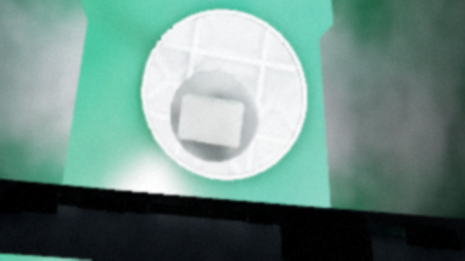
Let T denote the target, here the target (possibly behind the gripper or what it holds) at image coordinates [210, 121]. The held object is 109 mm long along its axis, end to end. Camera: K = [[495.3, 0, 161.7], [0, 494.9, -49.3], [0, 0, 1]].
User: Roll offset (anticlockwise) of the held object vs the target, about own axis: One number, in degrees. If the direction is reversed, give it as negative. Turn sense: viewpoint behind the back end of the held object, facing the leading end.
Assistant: 6
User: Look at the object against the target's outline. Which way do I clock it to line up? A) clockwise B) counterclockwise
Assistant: A
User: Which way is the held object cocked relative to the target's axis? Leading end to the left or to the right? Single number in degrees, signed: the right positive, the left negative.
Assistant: -6
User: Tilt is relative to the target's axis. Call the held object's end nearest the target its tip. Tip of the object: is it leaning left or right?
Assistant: Left.
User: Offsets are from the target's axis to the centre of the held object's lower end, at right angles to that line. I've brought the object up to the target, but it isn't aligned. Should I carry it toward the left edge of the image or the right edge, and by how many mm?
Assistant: The right edge, 2 mm
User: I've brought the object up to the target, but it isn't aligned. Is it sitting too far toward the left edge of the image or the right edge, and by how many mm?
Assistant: The left edge, 2 mm
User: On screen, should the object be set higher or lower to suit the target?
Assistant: lower
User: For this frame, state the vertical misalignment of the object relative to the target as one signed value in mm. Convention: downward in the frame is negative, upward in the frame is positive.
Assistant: +5 mm
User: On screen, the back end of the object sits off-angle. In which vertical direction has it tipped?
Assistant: Up
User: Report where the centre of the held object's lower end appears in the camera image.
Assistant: [198, 115]
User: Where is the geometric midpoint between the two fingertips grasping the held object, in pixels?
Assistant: [209, 68]
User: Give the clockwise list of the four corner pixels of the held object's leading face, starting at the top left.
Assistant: [79, 19], [327, 39], [341, 230], [49, 204]
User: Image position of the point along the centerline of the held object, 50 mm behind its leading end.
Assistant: [223, 58]
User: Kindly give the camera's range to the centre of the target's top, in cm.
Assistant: 15.5 cm
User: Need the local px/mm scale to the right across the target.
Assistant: 3.4
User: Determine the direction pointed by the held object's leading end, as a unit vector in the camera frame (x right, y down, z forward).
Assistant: [0.00, 0.46, 0.89]
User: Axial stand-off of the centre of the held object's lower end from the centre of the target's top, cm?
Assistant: Hard to tell when looking along the axis: about 2.3 to 3.9 cm. A side view would settle it.
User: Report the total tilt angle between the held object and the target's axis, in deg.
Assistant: 16°
